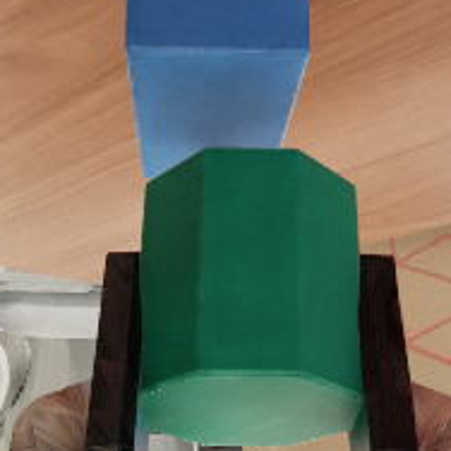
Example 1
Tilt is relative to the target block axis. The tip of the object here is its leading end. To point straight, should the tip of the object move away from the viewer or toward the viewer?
toward
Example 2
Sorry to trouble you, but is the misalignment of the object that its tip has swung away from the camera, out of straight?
Yes
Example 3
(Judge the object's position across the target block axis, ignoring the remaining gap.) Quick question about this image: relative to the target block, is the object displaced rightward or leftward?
It's displaced rightward.
